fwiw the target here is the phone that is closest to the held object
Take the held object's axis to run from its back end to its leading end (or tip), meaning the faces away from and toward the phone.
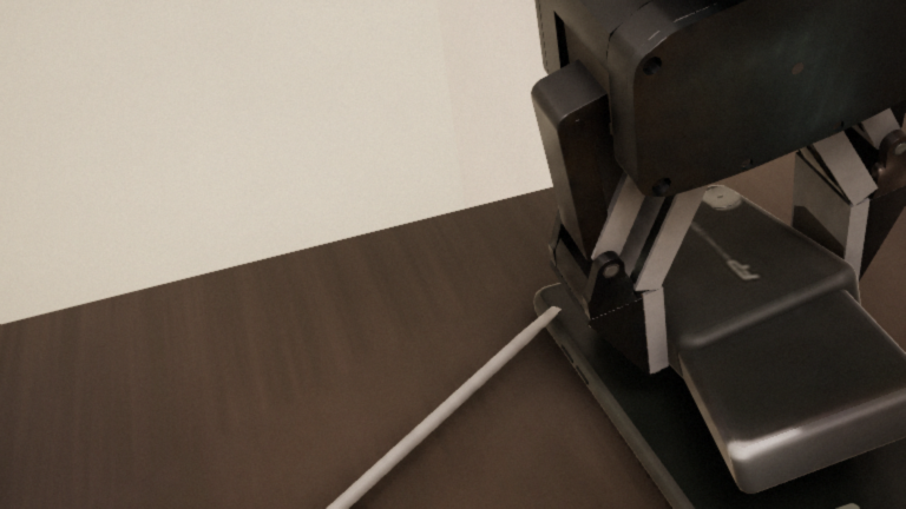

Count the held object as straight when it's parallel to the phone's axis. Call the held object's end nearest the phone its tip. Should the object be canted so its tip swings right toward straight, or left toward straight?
Left
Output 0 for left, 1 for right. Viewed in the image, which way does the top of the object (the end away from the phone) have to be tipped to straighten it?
1
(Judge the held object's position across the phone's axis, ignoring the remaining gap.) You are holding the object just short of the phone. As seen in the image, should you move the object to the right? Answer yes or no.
No
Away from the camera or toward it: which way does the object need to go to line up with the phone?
away
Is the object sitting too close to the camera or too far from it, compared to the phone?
Too close
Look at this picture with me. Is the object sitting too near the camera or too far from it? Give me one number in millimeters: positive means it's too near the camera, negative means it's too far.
+2.8 mm
